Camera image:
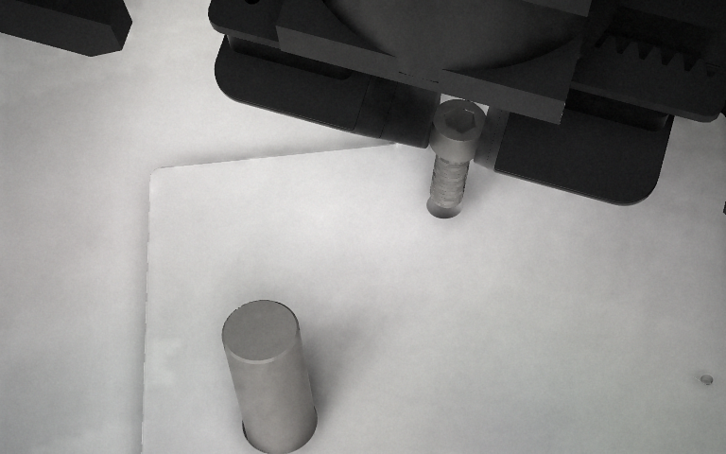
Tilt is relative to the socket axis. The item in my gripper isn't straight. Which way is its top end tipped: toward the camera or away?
Toward the camera.
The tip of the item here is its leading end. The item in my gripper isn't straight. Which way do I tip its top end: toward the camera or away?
Away from the camera.
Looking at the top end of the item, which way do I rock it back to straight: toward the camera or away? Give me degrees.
Away from the camera, 3°
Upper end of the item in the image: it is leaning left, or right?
right
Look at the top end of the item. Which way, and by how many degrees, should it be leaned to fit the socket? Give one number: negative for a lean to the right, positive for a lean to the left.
+8°
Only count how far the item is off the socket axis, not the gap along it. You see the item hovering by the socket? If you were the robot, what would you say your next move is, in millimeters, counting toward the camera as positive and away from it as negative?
-3.8 mm
